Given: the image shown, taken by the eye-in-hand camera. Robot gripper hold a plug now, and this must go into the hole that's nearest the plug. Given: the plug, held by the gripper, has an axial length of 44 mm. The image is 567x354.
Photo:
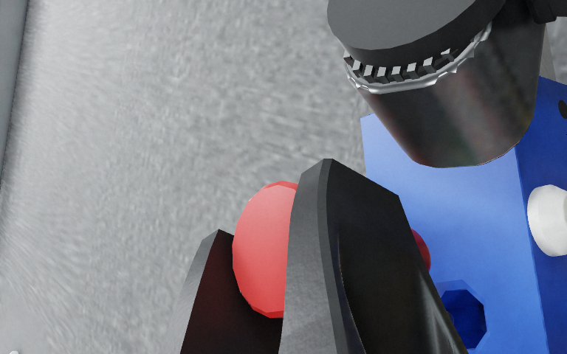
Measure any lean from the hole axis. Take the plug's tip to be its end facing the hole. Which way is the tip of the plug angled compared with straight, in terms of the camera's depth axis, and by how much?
Away from the camera, 4°

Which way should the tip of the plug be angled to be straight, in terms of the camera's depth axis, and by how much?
Toward the camera, 4°

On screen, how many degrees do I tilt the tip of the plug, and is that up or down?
3°, up

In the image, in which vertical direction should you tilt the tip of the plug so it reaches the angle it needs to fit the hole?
Up

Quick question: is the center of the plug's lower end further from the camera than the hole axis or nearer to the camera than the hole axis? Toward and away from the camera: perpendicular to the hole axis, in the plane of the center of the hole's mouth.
nearer

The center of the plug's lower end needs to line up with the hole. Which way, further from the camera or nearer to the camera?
further
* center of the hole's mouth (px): x=454, y=320
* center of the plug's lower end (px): x=409, y=261
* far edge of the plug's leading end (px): x=387, y=263
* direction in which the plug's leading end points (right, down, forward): [0.73, 0.14, 0.67]
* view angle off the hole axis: 37 deg
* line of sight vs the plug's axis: 36 deg
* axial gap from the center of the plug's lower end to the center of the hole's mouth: 36 mm
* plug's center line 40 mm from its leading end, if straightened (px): x=277, y=261
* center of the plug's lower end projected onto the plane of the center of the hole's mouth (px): x=496, y=261
